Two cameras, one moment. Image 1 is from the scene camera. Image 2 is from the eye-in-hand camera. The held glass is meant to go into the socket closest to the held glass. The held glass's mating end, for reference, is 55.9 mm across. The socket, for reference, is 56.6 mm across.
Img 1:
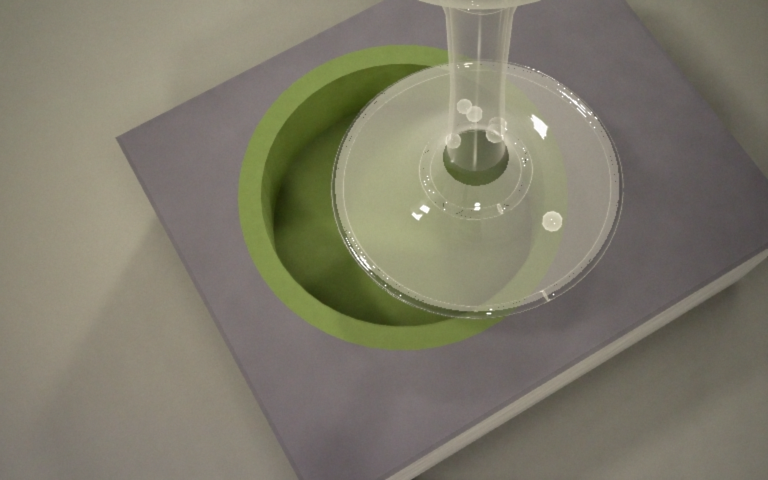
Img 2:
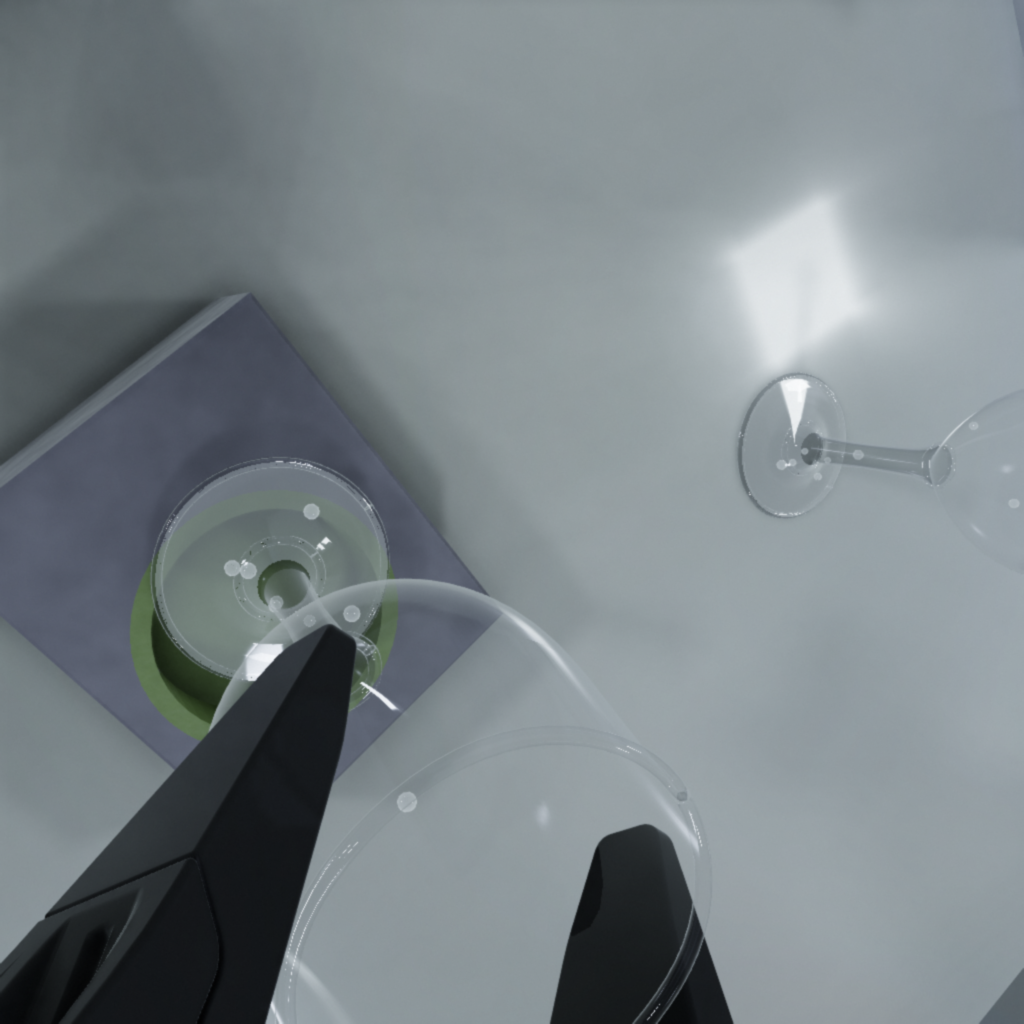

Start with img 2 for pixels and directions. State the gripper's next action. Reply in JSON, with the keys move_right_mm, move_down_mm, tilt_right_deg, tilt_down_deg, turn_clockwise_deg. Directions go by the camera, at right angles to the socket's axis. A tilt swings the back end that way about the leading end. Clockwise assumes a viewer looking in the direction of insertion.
{"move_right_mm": 0.5, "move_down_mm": 14.4, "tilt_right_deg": 4, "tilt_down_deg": -5, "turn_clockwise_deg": 0}
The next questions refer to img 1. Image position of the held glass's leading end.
(476, 184)
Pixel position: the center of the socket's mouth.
(402, 188)
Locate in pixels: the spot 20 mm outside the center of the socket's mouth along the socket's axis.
(402, 145)
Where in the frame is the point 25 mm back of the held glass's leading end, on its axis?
(476, 117)
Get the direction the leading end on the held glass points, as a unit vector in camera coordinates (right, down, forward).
[0.09, 0.40, 0.91]
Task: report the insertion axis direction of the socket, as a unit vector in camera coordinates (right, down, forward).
[0.02, 0.33, 0.94]
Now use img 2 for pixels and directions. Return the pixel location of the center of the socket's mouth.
(273, 622)
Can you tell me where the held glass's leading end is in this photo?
(273, 569)
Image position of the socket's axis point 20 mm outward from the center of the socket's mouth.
(296, 645)
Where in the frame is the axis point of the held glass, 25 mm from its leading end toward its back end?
(297, 604)
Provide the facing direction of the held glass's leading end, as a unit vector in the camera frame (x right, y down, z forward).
[-0.42, -0.25, 0.87]
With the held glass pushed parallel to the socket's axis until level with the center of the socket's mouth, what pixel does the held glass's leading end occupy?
(268, 565)
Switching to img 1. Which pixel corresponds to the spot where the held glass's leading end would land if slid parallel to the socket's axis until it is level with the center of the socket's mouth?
(474, 193)
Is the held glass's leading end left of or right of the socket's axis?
right
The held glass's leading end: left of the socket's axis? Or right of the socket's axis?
right
